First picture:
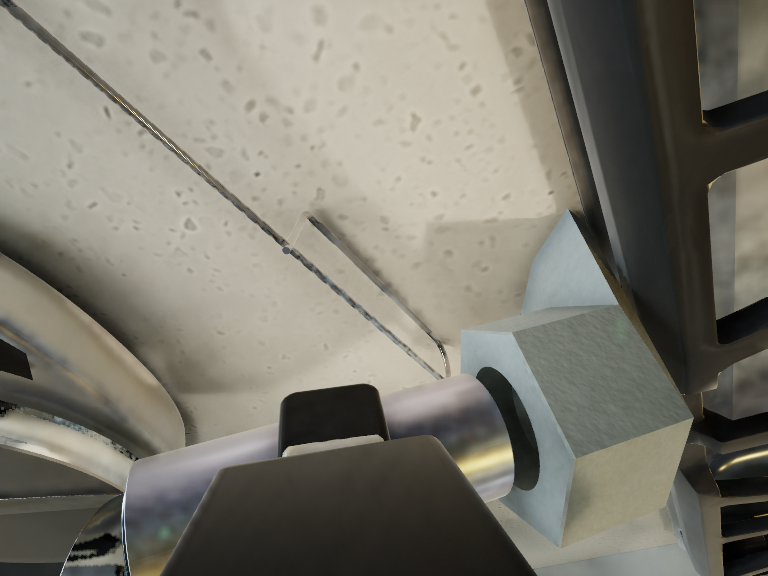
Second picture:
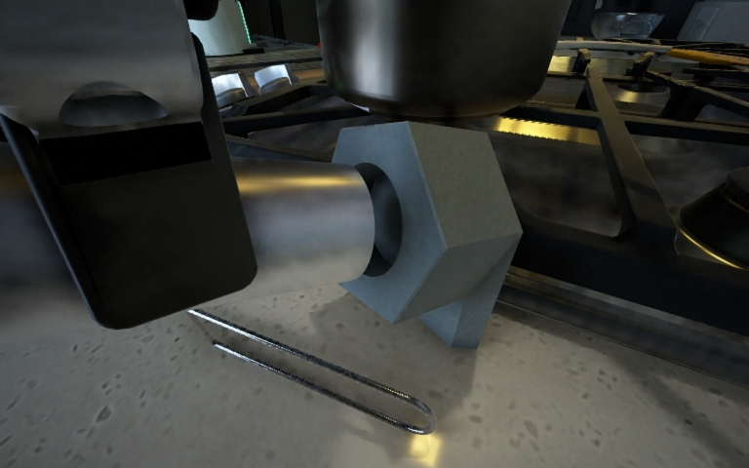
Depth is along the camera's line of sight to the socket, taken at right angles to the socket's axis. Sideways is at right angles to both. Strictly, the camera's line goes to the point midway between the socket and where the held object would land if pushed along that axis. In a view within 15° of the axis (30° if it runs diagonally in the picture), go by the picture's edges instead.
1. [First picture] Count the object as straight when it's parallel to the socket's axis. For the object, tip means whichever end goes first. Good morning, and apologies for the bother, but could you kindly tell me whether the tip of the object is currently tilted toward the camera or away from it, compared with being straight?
Away
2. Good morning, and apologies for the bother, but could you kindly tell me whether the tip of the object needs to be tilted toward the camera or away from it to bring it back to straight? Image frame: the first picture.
Toward
